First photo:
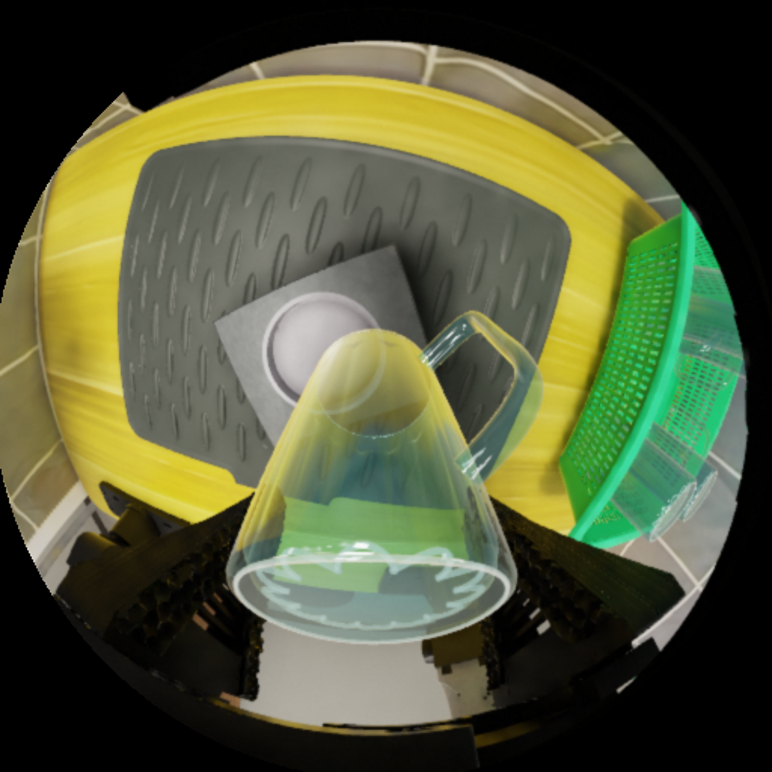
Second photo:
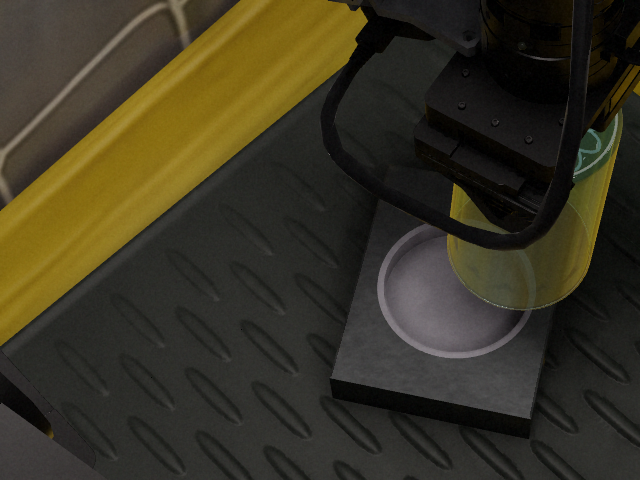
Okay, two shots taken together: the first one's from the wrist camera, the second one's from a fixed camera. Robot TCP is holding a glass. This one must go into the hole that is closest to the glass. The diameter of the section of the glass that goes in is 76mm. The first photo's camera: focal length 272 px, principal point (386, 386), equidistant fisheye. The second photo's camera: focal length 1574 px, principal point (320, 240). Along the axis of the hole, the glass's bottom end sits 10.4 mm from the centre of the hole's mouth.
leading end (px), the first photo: (373, 388)
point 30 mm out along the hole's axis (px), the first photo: (312, 370)
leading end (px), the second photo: (519, 244)
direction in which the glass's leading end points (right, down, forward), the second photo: [0.03, 0.44, 0.90]
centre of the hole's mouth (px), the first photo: (321, 356)
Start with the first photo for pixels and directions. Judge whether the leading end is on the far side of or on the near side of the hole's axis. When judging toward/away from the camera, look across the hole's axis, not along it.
far side
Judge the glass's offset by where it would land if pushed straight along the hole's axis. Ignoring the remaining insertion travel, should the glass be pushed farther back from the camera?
No.
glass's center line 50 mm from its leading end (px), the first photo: (373, 433)
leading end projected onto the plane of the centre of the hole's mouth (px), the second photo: (518, 254)
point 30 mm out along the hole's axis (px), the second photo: (456, 259)
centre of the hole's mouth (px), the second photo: (456, 286)
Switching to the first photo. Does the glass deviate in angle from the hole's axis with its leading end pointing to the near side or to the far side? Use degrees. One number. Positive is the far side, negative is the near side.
-4
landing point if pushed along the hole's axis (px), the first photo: (373, 382)
